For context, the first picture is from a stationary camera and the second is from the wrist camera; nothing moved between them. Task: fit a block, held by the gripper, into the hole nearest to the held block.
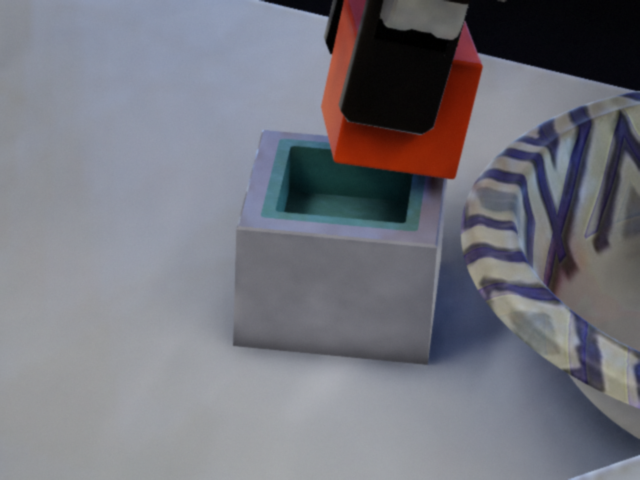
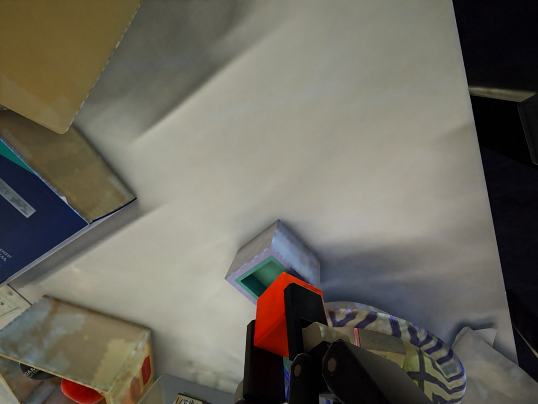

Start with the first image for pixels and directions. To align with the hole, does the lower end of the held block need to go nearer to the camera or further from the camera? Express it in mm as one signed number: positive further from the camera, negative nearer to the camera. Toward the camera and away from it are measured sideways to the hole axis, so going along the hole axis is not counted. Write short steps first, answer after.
The first image: leading end at (386, 144), hole at (346, 183)
The second image: leading end at (288, 294), hole at (271, 285)
Let g be the gap along the axis, d the offset away from the first image's camera, and s the offset to the right in the first image
s ≈ 8.8 mm
In the first image it looks 9.9 mm out along the axis: 0.86 g + 0.51 d = 9.9
In the second image it looks 2.6 mm out along the axis: 0.73 g - 0.58 d + 0.36 s = 2.6
Solving: g = 6.3 mm, d = 8.9 mm
So: -8.9
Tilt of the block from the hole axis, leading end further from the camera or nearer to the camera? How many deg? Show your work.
If it were straight, the block would be seen about 60° from end-on
It's seen about 66° from end-on
Its back end leans 66 - 60 = 6° further from the camera, so its leading end points nearer to the camera
So: nearer, 6°
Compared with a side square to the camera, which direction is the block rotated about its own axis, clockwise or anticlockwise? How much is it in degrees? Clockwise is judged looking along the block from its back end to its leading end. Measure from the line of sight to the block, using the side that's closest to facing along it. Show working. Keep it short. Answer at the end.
Across its leading end, its midline runs from (326, 135) to (446, 152)
Square to the camera, that would run from (326, 129) to (446, 158)
So it's rolled about 13° anticlockwise
So: anticlockwise, 13°
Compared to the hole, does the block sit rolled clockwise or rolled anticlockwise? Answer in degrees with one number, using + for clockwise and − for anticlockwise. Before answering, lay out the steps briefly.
Across its leading end, its midline runs from (326, 135) to (446, 152)
Matched to the hole, that would run from (326, 130) to (446, 158)
So it's rolled about 12° anticlockwise
So: -12
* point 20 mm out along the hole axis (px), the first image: (350, 109)
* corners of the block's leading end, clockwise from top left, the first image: (319, 108), (436, 125), (455, 181), (333, 163)
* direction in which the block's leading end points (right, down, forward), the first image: [-0.20, 0.87, 0.45]
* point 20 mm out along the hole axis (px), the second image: (265, 310)
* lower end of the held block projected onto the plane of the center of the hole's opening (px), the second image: (289, 287)
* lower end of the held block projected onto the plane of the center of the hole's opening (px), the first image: (384, 166)
